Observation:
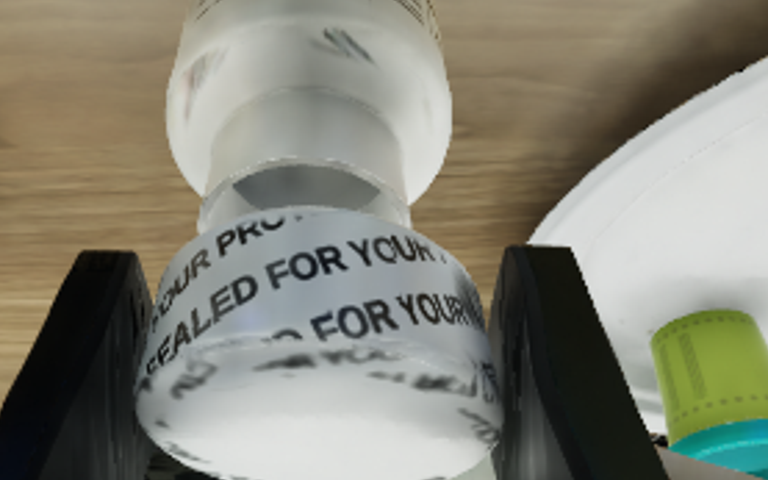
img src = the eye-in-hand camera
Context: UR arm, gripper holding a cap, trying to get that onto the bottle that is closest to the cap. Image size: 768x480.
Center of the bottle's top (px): (304, 237)
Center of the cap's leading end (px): (319, 310)
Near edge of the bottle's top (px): (305, 157)
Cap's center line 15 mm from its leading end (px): (315, 424)
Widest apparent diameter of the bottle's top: 215 px
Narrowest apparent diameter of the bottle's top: 141 px
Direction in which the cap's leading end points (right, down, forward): [0.04, -0.81, 0.59]
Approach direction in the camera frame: [0.02, -0.82, 0.57]
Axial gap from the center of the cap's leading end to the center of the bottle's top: 17.4 mm
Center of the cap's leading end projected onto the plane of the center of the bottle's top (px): (320, 204)
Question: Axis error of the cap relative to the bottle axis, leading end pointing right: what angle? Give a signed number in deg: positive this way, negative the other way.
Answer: 1
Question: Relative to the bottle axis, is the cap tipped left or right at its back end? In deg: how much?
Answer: Left, 1°
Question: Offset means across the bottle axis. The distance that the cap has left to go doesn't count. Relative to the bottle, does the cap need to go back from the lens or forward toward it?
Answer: Back from the lens, 7.0 mm.
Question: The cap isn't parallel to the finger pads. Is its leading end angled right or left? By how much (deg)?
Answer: 0°
